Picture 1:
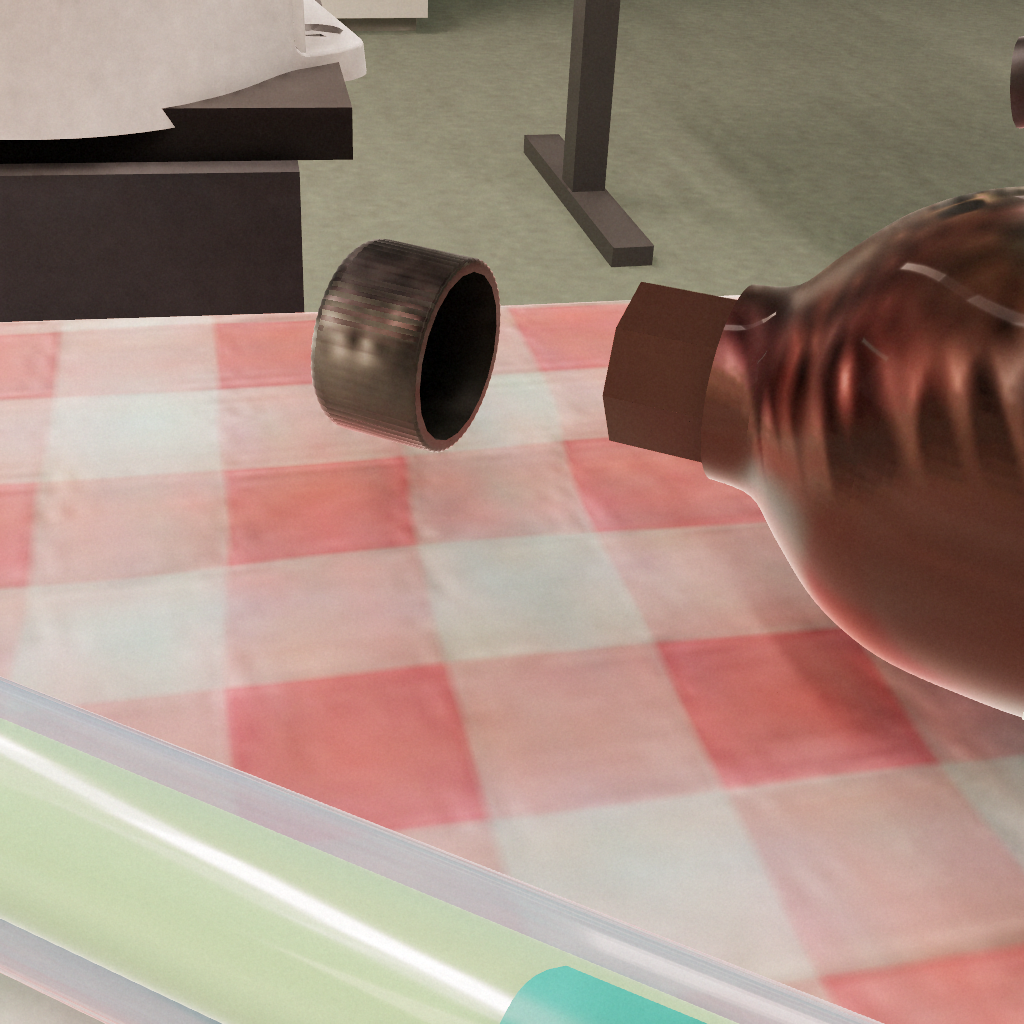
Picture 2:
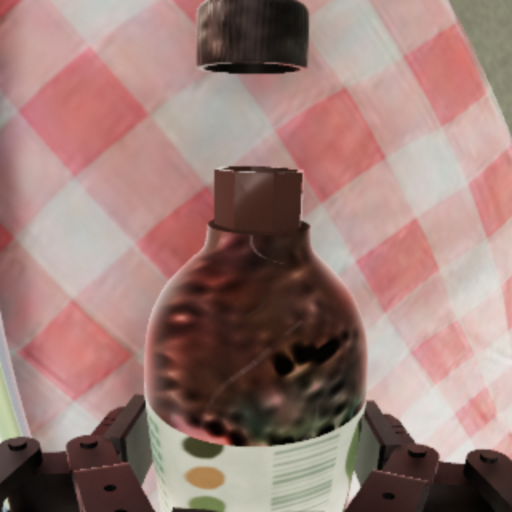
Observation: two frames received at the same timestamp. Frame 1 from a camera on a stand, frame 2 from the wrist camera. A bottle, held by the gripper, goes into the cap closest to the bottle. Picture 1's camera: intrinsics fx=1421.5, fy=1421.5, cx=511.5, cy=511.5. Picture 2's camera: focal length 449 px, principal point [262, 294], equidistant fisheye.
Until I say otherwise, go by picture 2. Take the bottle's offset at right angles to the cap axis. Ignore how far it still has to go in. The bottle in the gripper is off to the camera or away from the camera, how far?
To the camera, 4 mm.
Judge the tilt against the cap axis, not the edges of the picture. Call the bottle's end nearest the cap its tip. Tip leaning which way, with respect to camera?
Away from the camera.
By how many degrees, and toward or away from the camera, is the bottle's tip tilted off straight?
2 degrees, away from the camera.
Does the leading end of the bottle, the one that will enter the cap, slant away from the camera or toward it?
away
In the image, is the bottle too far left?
No
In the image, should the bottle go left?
Yes
